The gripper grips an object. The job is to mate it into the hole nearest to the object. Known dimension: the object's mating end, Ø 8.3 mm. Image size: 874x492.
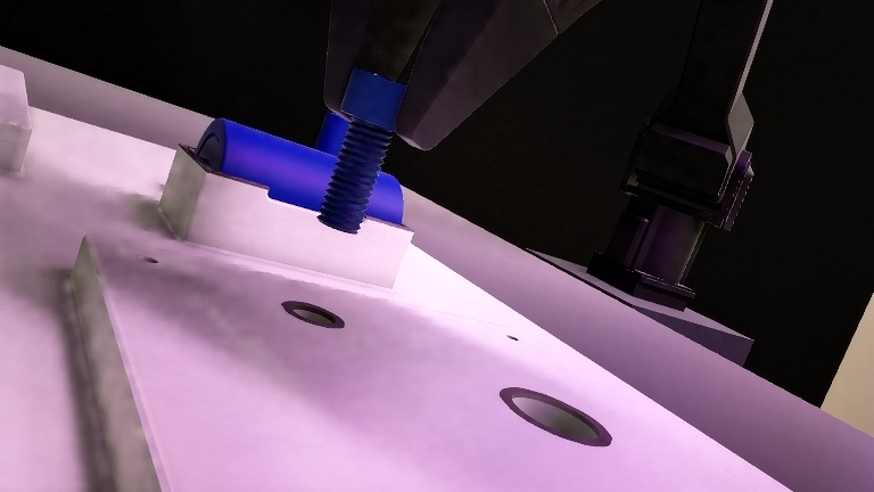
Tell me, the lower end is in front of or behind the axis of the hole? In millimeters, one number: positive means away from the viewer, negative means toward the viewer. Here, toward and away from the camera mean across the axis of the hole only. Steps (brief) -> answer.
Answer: Lower end at [337, 226], hole at [313, 314]
Gap along the axis ≈ 17.9 mm
Pushed straight in, it lands at [305, 314]
Its miss has a component of 3.1 px toward the viewer
Scale that way ≈ 1.44 px/mm
Offset = 3.1 / 1.44 = 2.2 mm
=> -2.2
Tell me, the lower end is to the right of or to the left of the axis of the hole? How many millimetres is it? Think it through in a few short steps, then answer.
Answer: Lower end at [337, 226], hole at [313, 314]
Gap along the axis ≈ 17.9 mm
Pushed straight in, it lands at [305, 314]
Its miss has a component of 7.6 px to the left
Scale that way ≈ 5.31 px/mm
Offset = 7.6 / 5.31 = 1.4 mm
=> Left, 1.4 mm
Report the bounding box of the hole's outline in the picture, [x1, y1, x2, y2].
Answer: [291, 305, 335, 323]
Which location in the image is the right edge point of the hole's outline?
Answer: [335, 321]
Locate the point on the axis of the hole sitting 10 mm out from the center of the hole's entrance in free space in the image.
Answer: [331, 266]
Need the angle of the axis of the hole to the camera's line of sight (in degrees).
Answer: 74 degrees
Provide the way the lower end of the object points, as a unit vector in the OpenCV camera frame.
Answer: [-0.35, 0.92, 0.16]
